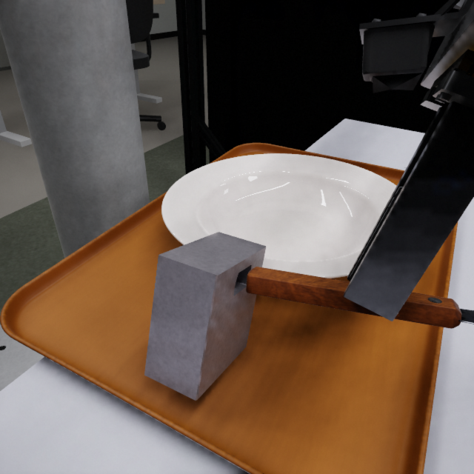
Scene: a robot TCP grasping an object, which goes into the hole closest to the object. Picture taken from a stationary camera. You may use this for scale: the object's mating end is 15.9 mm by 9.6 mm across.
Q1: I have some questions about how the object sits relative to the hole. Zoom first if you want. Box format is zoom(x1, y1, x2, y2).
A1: zoom(230, 210, 380, 360)
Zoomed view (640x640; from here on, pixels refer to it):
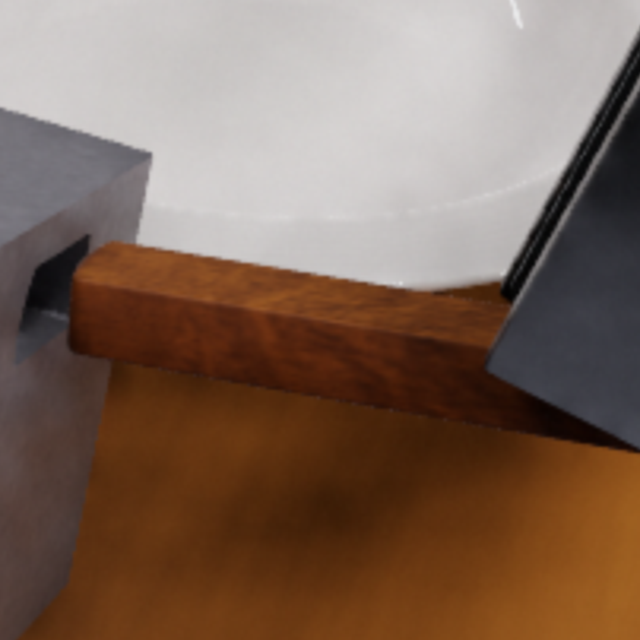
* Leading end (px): [78, 293]
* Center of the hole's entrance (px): [52, 298]
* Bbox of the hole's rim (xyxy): [14, 234, 88, 365]
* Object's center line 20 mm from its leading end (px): [240, 321]
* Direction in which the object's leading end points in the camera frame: [-0.95, -0.13, 0.29]
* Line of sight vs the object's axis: 76°
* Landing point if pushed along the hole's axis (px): [54, 285]
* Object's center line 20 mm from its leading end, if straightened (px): [232, 345]
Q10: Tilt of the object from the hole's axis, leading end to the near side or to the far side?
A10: Near side
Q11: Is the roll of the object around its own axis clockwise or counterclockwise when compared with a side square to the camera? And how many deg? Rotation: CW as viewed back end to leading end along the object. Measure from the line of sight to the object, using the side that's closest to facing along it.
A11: 23° counterclockwise
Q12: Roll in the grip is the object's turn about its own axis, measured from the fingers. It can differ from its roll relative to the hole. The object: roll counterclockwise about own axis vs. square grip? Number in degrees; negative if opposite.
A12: 1
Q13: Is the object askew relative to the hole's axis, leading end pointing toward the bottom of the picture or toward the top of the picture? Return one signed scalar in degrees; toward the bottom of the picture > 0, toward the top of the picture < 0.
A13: 9
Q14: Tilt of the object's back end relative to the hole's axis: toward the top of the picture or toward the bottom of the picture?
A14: Up
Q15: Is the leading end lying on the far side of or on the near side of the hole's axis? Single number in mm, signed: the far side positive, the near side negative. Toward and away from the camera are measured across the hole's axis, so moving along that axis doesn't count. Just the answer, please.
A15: -1.1
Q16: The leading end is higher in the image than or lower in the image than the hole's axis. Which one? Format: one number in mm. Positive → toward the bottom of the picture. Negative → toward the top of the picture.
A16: -1.6
